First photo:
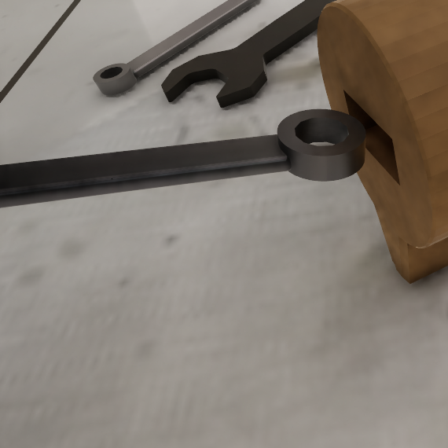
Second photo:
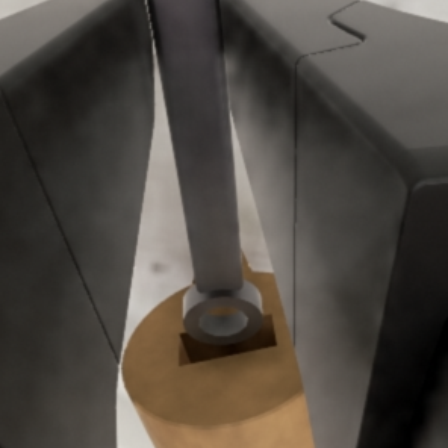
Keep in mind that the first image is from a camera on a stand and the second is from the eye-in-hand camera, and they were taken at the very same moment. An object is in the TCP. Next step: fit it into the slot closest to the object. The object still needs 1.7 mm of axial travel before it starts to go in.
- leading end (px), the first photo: [363, 139]
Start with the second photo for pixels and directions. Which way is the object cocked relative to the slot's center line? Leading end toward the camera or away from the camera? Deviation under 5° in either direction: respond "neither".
away
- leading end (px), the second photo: [225, 334]
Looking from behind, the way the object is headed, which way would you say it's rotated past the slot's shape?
Clockwise.
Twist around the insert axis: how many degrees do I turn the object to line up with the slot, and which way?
3°, counterclockwise
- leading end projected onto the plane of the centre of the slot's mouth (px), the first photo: [370, 136]
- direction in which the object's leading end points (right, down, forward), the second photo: [0.04, 0.61, 0.79]
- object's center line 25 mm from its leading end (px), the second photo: [215, 263]
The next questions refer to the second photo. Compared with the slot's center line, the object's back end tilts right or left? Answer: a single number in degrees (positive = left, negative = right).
-5
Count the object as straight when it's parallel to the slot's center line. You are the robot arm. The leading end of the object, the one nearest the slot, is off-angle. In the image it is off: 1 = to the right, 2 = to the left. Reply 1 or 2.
2
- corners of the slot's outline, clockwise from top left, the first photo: [343, 89], [392, 138], [400, 186], [353, 134]
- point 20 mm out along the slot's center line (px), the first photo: [283, 173]
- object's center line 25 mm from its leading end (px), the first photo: [241, 154]
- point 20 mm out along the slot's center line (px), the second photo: [205, 273]
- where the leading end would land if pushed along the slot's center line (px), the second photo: [227, 339]
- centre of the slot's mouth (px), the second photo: [226, 339]
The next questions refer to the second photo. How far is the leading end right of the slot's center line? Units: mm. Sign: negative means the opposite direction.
0.2
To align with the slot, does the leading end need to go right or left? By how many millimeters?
0.2 mm left
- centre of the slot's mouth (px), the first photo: [371, 136]
